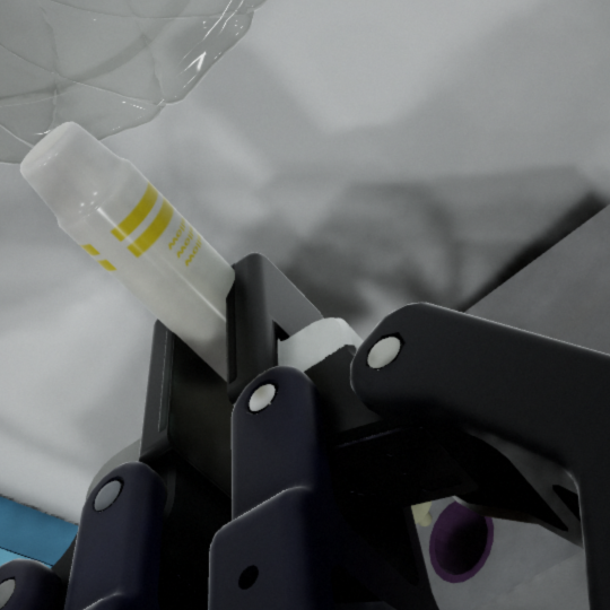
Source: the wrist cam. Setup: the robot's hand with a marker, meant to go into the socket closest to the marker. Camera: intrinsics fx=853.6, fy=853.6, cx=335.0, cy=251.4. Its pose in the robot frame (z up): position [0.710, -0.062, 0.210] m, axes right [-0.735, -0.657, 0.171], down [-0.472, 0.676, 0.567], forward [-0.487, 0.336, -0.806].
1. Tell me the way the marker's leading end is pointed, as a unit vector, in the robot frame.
[-0.97, 0.24, 0.09]

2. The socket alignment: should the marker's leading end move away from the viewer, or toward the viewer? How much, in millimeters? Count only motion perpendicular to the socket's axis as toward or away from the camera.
Toward, 3 mm

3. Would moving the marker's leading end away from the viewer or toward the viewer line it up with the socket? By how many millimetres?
Toward, 3 mm

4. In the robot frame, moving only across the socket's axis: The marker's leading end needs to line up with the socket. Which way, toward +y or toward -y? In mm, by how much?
-y, 2 mm

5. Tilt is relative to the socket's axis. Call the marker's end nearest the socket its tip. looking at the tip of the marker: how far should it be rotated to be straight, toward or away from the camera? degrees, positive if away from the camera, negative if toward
-5°

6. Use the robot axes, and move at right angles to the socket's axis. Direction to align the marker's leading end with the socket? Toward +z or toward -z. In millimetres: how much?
+z, 3 mm

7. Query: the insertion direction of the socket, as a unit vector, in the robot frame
[-1.00, 0.00, 0.00]

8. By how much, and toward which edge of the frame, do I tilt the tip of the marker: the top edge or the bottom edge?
14° toward the top edge

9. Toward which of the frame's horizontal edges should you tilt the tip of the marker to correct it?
Toward the top edge

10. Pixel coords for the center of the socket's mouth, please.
(460,539)

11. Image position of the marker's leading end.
(428,522)

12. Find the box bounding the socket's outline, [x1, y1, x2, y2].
[434, 505, 487, 574]

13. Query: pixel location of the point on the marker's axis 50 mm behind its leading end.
(288,385)

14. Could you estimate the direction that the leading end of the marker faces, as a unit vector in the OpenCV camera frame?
[0.57, 0.66, 0.48]

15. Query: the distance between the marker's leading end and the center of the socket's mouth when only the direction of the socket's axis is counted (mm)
7 mm

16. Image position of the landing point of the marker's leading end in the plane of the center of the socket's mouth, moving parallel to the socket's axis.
(451,533)

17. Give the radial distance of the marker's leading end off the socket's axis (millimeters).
3 mm
